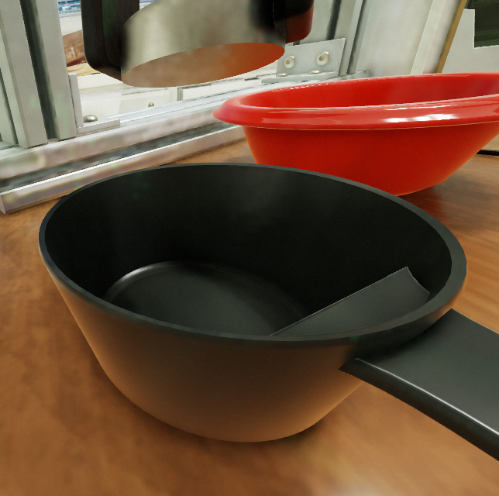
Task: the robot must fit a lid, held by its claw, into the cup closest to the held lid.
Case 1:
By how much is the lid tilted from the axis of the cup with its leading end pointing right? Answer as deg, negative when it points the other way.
2
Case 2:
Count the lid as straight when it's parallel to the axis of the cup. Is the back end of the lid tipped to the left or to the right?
left
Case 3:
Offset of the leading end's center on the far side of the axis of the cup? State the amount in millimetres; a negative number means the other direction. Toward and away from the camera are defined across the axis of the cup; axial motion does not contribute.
17.6
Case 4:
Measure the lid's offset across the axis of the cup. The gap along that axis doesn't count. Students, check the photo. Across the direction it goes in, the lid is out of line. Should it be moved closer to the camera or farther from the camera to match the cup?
Closer
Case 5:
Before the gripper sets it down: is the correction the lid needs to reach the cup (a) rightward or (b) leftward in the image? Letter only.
a
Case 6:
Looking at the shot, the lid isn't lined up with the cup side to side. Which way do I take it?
Right
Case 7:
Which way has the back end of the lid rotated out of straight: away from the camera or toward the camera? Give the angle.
Away from the camera, 12°
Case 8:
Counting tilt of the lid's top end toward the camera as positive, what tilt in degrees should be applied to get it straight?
12°
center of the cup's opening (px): [203, 209]
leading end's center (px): [197, 70]
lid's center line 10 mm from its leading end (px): [196, 23]
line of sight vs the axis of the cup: 67°
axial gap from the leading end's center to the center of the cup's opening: 30.2 mm
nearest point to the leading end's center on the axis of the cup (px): [208, 70]
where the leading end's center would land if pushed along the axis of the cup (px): [194, 186]
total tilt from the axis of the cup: 12°
